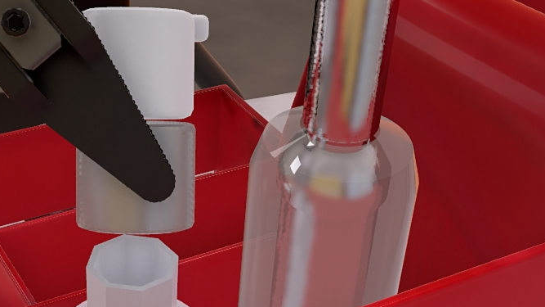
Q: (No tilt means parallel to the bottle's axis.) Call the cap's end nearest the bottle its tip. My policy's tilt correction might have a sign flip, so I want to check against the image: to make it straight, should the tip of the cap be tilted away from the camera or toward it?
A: The tip should be tilted away from the camera.
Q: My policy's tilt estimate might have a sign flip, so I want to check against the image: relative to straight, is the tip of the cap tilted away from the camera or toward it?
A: The tip is tilted toward the camera.
